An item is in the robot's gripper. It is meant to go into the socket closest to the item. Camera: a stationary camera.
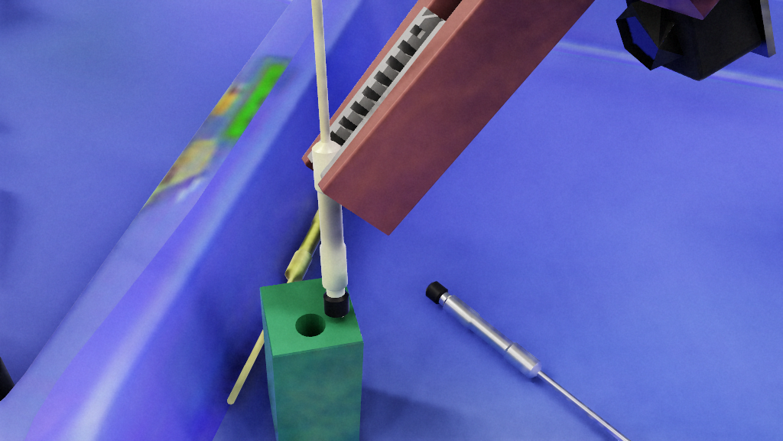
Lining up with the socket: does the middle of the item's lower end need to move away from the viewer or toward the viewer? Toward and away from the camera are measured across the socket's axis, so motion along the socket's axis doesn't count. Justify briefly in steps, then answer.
Leading end at x=337, y=312, socket at x=310, y=325
Gap along the axis ≈ 1.1 mm
Pushed straight in, it lands at x=337, y=316
Its miss has a component of 8.6 px away from the viewer
Scale that way ≈ 3.27 px/mm
Offset = 8.6 / 3.27 = 2.6 mm
Final answer: toward
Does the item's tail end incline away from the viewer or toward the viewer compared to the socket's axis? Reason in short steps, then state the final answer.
Leading end at x=337, y=312
50 mm back along its center line: x=323, y=109
If it were straight, that would be at x=339, y=137
The difference has a component of 34.1 px away from the viewer
At about 2.89 px/mm, that's 34.1 / 2.89 = 11.8 mm
Its tail end leans asin(11.8 / 50) = 14° that way, so its leading end points toward the viewer
Final answer: away
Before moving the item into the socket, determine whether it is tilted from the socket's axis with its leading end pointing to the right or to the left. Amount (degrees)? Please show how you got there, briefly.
Leading end at x=337, y=312
50 mm back along its center line: x=323, y=109
If it were straight, that would be at x=339, y=137
The difference has a component of 14.8 px to the left
At about 5.09 px/mm, that's 14.8 / 5.09 = 2.9 mm
Its tail end leans asin(2.9 / 50) = 3° that way, so its leading end points to the right
Final answer: right, 3 degrees
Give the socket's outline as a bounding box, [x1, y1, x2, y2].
[295, 313, 325, 336]
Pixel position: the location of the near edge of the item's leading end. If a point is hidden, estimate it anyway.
x=337, y=320
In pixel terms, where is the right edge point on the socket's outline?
x=325, y=324
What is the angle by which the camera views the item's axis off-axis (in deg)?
55 degrees
